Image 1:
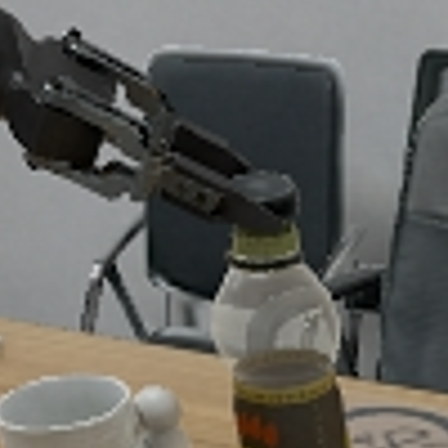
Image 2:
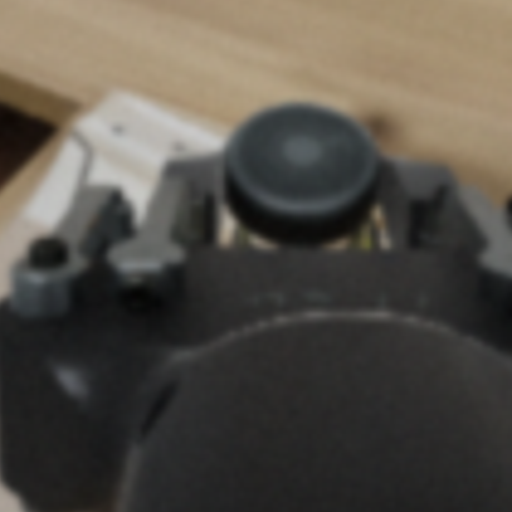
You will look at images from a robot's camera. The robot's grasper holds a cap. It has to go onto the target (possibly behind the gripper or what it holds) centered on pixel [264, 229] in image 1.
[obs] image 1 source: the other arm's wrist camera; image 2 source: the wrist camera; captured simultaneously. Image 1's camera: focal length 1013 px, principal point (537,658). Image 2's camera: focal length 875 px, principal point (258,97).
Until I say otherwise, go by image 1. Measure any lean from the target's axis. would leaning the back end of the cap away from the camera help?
yes
